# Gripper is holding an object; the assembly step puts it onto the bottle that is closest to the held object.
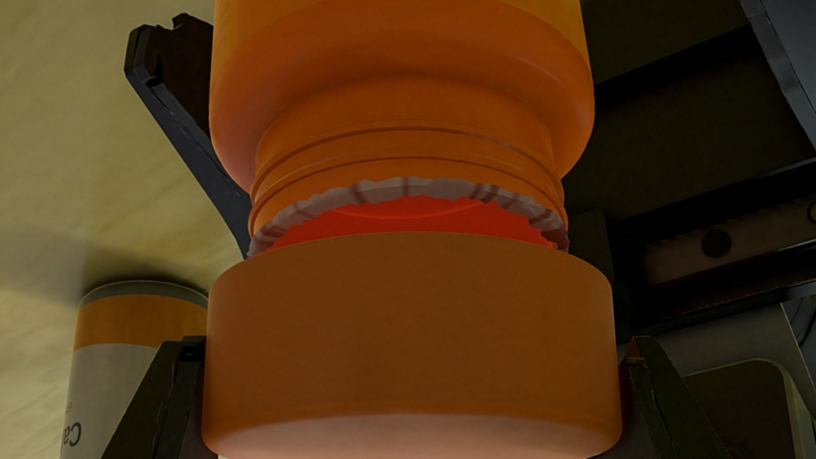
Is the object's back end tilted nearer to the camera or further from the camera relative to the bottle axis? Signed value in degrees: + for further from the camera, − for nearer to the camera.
6

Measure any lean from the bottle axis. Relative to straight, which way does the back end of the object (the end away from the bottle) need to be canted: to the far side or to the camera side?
Camera side

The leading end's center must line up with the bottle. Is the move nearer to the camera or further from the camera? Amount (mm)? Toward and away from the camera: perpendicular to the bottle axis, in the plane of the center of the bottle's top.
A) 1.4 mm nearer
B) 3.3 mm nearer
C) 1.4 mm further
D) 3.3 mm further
B

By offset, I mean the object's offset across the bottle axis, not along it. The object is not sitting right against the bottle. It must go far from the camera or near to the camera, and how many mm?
Near to the camera, by 3.3 mm.

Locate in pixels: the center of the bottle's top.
(410, 264)

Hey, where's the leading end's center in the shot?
(410, 302)

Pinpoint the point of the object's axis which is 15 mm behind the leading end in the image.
(411, 420)

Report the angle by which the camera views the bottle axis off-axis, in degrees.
64°

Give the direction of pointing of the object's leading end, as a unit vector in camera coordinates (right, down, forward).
[-0.01, -0.93, 0.37]

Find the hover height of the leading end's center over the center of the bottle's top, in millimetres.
3.7 mm

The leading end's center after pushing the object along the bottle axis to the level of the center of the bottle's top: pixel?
(409, 276)

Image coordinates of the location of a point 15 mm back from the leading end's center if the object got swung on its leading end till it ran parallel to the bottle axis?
(416, 417)
